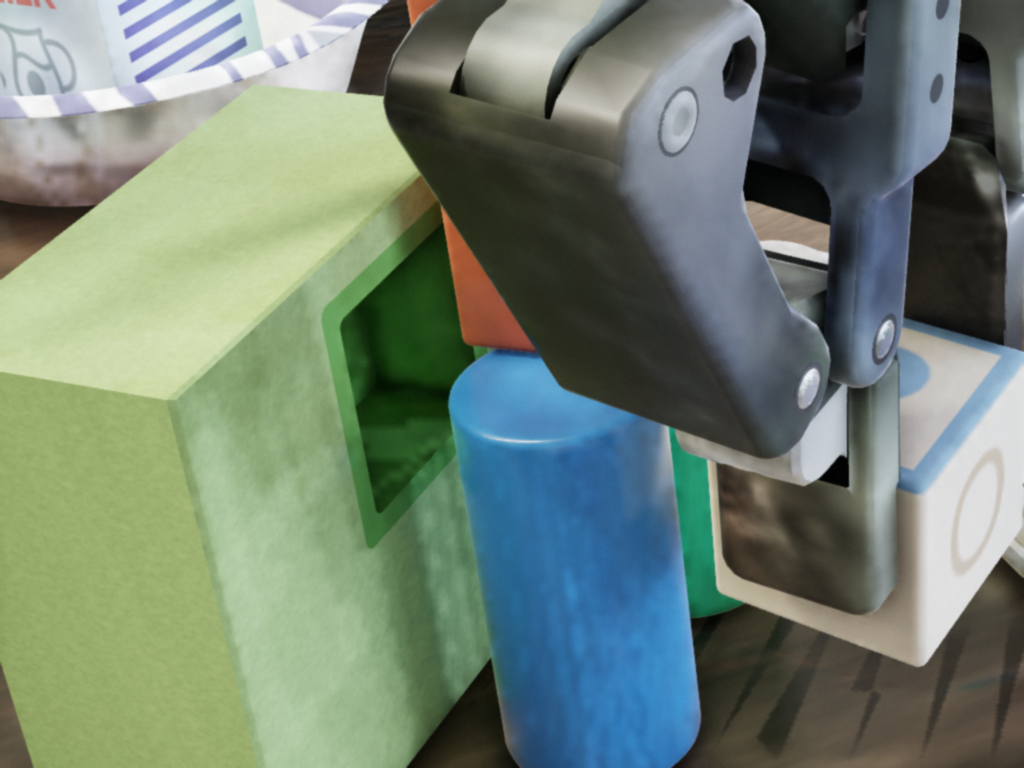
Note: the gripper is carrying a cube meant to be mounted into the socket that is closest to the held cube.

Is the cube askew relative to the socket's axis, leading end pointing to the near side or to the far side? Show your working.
If it were straight, the cube would be seen about 70° from end-on
It's seen about 67° from end-on
Its back end leans 70 - 67 = 3° to the near side, so its leading end points to the far side
Answer: Far side
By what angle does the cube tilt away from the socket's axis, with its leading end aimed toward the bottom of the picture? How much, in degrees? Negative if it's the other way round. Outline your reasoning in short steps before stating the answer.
Leading end at (765, 441)
30 mm back along its center line: (973, 510)
If it were straight, that would be at (985, 476)
The difference has a component of 35.7 px toward the bottom of the picture
At about 7.92 px/mm, that's 35.7 / 7.92 = 4.5 mm
Its back end leans asin(4.5 / 30) = 9° that way, so its leading end points toward the top of the picture
Answer: -9
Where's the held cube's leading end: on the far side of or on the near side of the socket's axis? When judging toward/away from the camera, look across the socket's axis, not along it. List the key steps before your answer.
Leading end at (765, 441), socket at (414, 364)
Gap along the axis ≈ 51.7 mm
Pushed straight in, it lands at (427, 387)
Its miss has a component of 16.5 px to the far side
Scale that way ≈ 3.44 px/mm
Offset = 16.5 / 3.44 = 4.8 mm
Answer: Far side
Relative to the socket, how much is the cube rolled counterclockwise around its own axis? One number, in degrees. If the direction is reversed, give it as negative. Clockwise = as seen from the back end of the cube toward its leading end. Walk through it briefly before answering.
Across its leading end, its midline runs from (760, 350) to (769, 526)
Matched to the socket, that would run from (765, 344) to (764, 532)
So it's rolled about 6° counterclockwise
Answer: +6
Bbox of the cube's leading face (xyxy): [699, 286, 822, 595]
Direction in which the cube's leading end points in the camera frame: [-0.82, -0.28, 0.50]
